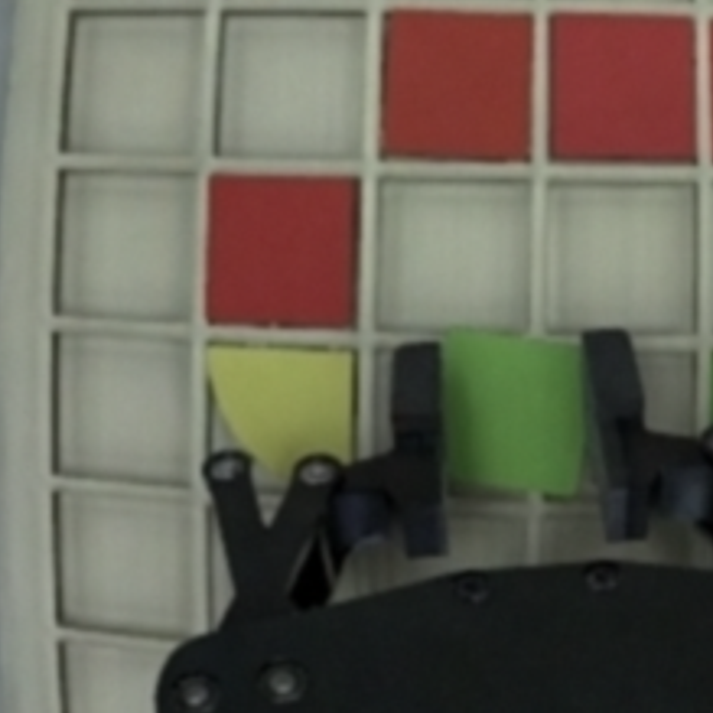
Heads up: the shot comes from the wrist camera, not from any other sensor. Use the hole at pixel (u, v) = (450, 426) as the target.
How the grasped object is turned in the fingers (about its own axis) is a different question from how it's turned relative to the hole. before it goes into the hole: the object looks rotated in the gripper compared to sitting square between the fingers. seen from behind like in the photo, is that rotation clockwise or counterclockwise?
clockwise

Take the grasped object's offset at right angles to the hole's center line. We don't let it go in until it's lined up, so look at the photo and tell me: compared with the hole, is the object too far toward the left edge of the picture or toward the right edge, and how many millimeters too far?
Toward the right edge, 10.3 mm

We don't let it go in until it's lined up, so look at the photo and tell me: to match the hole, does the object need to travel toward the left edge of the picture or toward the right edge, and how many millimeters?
Toward the left edge, 10.3 mm

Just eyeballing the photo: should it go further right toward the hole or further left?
It should go further left.

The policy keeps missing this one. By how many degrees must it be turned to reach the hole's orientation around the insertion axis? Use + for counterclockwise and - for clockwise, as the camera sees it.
8°

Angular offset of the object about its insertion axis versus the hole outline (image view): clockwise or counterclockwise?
clockwise

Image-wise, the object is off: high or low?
High

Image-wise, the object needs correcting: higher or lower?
Lower

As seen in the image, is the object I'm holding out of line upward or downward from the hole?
upward
